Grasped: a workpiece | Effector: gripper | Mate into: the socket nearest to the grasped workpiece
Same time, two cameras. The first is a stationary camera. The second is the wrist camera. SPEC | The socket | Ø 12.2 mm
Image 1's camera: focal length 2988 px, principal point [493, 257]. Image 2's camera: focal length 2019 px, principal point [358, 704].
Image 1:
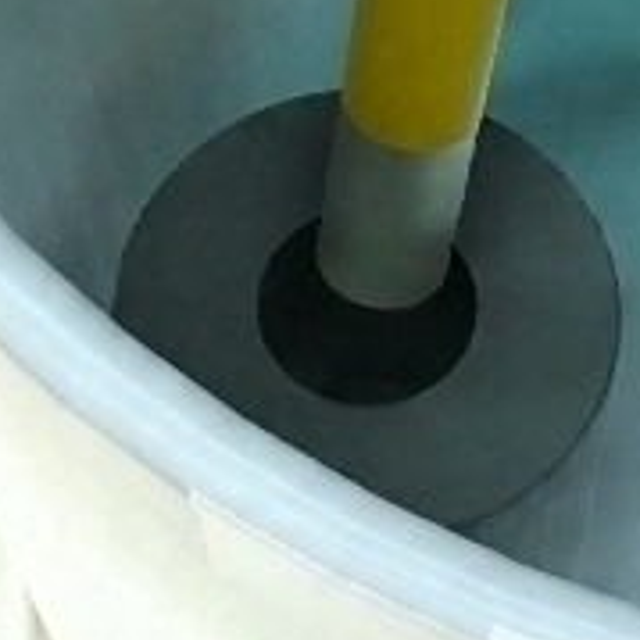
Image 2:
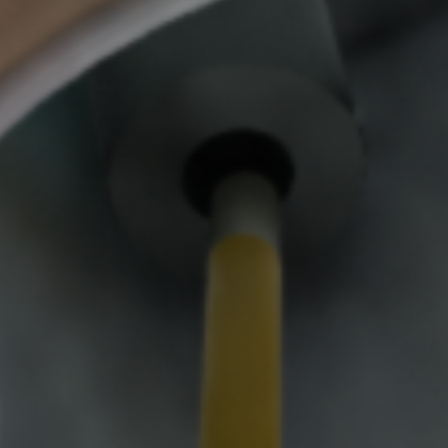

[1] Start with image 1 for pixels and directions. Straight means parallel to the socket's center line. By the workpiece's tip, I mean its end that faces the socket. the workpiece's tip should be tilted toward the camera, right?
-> no

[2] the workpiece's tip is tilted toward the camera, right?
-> yes

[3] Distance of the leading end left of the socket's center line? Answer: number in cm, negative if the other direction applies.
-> -0.06
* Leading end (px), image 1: [377, 278]
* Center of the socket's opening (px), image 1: [367, 304]
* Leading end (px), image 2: [245, 194]
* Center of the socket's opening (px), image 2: [237, 177]
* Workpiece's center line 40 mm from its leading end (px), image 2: [241, 405]
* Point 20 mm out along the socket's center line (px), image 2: [265, 298]
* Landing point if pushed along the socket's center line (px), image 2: [241, 173]
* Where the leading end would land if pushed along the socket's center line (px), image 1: [377, 307]

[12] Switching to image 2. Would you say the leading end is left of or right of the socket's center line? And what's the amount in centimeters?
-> Right, 0.04 cm

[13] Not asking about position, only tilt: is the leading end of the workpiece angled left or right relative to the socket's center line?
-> Right

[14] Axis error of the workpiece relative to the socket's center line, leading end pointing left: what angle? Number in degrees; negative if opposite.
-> -7
